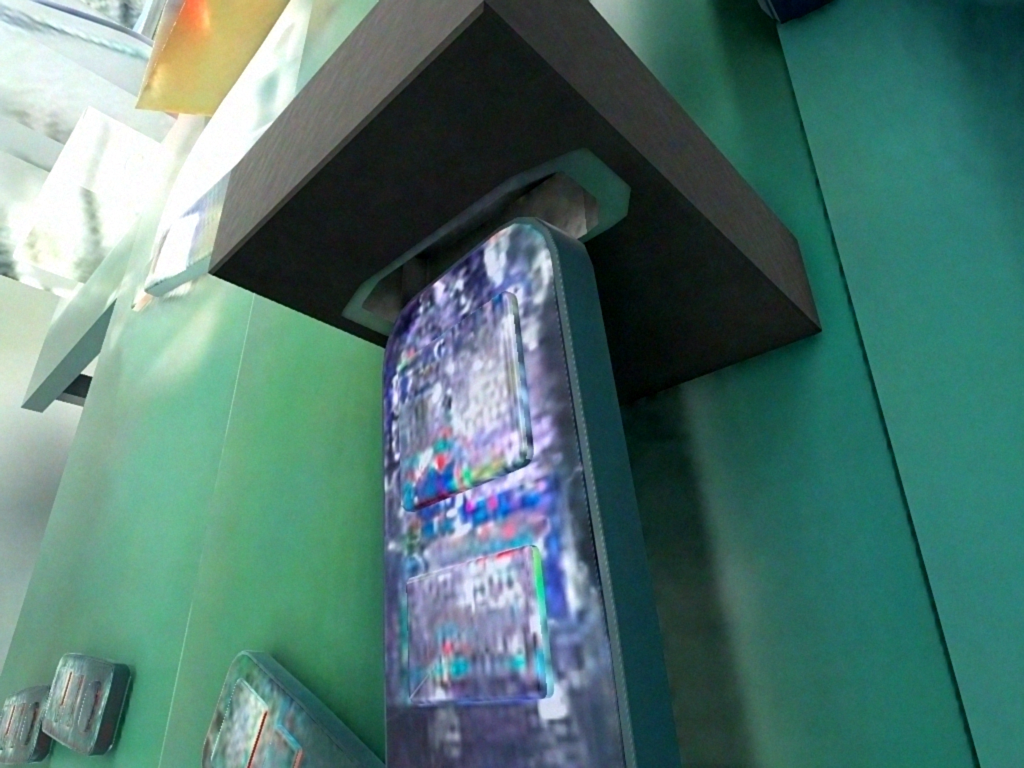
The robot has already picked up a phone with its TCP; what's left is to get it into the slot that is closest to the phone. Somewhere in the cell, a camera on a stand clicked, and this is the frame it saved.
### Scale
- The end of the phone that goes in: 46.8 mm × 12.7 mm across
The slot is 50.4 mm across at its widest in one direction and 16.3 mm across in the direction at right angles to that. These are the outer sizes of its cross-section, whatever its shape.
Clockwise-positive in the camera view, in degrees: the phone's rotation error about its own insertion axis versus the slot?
-5.8°
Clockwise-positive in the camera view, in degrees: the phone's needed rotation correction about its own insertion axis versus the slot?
5.8°
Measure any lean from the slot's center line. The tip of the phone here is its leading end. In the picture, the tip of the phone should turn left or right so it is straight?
right
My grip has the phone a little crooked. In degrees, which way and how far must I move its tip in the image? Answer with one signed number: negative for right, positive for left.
-4.3°
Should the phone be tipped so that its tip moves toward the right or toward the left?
Its tip should move toward the right.
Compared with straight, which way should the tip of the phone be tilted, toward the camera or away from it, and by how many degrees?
Away from the camera, 3.0°
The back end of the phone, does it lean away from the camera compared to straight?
Yes
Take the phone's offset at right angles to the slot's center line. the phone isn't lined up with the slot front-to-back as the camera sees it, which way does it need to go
back, away from the camera
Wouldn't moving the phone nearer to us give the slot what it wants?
No
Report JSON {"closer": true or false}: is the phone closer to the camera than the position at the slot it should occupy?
{"closer": true}
